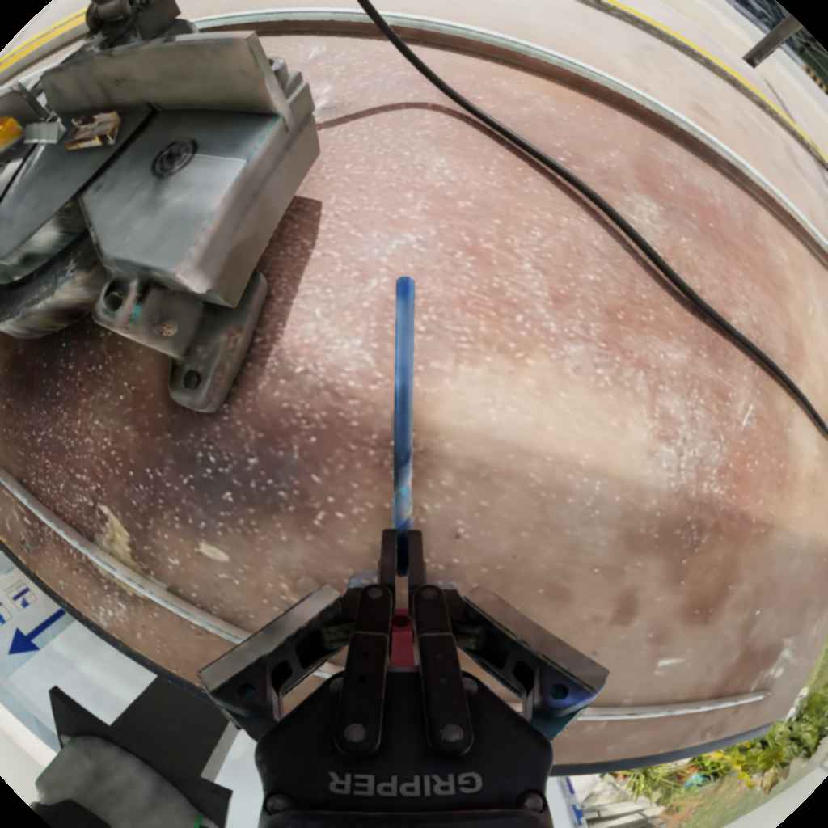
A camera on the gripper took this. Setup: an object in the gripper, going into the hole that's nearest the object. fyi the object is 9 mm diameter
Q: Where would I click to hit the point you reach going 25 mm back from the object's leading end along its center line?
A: (402, 531)

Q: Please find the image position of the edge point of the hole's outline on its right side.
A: (410, 621)

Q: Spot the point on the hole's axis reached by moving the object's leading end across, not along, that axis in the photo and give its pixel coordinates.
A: (400, 573)

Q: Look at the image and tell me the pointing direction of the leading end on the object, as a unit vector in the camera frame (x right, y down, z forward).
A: [-0.02, 0.99, 0.16]

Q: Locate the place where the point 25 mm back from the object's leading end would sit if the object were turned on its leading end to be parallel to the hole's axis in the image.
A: (402, 531)

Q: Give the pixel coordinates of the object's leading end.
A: (402, 575)

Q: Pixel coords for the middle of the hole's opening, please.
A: (400, 621)

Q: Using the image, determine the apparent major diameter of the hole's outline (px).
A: 20

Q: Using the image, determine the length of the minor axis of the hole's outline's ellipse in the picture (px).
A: 13

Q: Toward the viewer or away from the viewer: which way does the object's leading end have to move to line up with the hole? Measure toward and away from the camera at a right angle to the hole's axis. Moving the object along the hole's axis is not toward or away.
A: away

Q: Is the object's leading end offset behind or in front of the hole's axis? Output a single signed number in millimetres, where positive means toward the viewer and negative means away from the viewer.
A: 2

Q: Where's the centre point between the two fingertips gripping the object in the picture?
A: (402, 544)

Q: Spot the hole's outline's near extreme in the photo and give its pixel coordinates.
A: (400, 627)

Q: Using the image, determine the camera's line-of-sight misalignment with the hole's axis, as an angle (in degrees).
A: 48.4

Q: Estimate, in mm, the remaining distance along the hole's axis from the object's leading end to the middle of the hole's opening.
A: 33 mm

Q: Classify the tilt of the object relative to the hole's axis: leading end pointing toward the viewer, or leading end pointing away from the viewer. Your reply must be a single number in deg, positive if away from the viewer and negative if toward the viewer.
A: -1.2

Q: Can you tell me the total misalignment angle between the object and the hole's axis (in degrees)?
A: 1.2
